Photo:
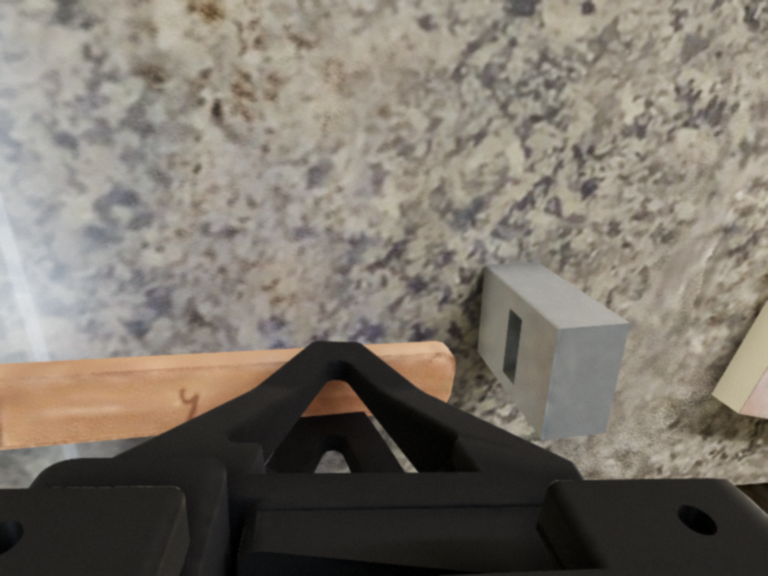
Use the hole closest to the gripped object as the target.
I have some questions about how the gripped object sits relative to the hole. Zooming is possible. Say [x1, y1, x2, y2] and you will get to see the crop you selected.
[290, 210, 620, 540]
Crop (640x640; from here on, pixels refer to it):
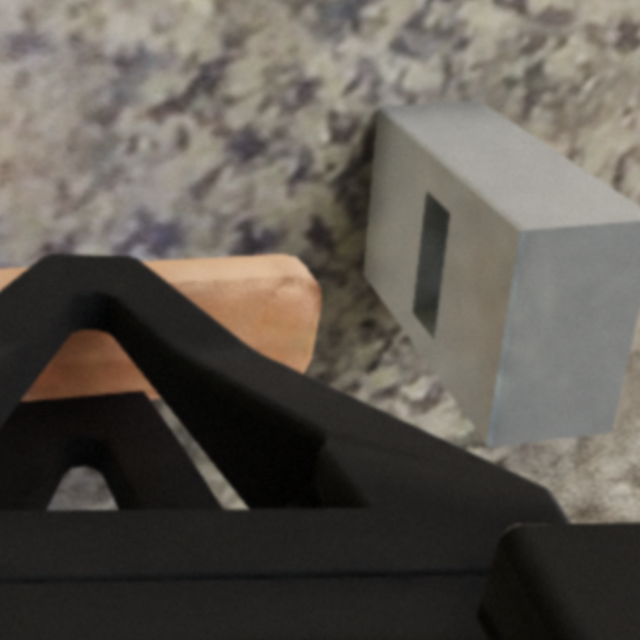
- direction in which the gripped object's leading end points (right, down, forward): [0.96, -0.02, 0.26]
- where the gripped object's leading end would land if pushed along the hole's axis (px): (444, 306)

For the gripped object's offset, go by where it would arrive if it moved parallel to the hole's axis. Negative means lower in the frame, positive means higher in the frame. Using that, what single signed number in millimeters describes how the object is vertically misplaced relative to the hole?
-6.7 mm

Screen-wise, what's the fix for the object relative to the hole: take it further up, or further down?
Take it further up on the screen.

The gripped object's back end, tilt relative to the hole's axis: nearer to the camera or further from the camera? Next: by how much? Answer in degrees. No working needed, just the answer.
nearer, 6 degrees

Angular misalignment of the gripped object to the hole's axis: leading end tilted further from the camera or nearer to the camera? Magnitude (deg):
further, 6 degrees
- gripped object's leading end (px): (309, 319)
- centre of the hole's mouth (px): (430, 265)

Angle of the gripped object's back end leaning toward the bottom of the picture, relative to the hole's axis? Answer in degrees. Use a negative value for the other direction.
-1
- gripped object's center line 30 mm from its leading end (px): (121, 333)
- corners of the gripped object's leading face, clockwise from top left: (310, 261), (325, 282), (308, 375), (294, 352)

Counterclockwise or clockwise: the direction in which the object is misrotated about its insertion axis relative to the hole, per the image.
clockwise
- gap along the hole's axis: 22.5 mm
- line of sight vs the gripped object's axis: 67 degrees

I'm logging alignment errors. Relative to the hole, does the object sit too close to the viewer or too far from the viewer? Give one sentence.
It sits too close to the viewer.

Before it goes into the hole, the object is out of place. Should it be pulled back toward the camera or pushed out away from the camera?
Pushed out
